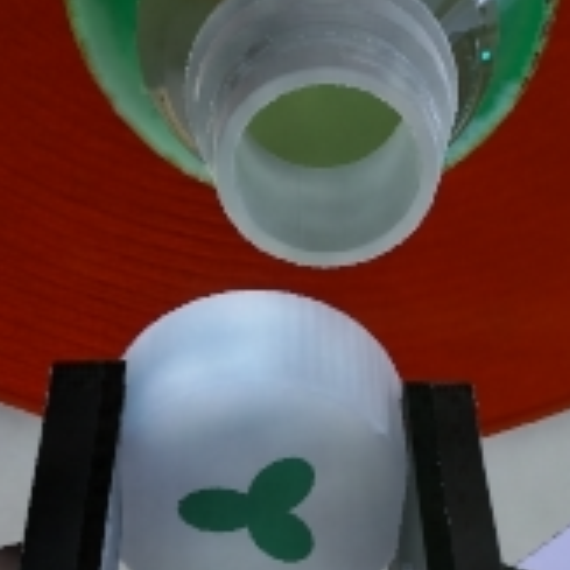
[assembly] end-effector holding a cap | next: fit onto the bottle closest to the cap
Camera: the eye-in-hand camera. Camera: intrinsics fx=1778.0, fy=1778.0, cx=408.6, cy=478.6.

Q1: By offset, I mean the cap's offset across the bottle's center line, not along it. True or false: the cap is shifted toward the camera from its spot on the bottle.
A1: False
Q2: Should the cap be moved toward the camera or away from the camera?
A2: toward the camera
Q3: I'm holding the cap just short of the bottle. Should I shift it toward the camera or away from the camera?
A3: I should shift it toward the camera.
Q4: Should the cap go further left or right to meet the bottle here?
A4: right
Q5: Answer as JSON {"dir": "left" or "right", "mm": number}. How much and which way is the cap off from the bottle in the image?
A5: {"dir": "left", "mm": 8.4}
